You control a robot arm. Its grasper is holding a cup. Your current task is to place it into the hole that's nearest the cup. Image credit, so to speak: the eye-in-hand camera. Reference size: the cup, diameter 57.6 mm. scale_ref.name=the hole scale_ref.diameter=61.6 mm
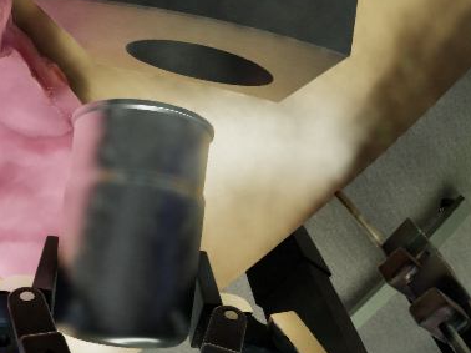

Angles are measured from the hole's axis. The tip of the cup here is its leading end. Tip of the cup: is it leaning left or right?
Left.
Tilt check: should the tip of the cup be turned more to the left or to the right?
right
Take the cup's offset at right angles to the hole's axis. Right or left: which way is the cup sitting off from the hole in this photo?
left
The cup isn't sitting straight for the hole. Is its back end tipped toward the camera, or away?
Toward
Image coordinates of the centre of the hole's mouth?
(199, 64)
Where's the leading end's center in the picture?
(143, 127)
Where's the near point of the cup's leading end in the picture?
(142, 99)
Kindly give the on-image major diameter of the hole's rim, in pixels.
151 px
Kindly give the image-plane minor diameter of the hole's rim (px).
34 px
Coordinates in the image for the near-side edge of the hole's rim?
(207, 46)
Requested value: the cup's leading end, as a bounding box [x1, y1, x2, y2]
[72, 98, 214, 149]
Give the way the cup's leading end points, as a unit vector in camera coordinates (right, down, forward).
[0.11, -0.99, 0.11]
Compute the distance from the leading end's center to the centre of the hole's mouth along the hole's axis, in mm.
30.7 mm
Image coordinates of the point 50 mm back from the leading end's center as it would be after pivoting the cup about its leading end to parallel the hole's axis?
(117, 246)
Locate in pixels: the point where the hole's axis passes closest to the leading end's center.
(183, 136)
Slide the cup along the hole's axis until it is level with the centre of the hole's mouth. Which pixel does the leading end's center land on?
(159, 55)
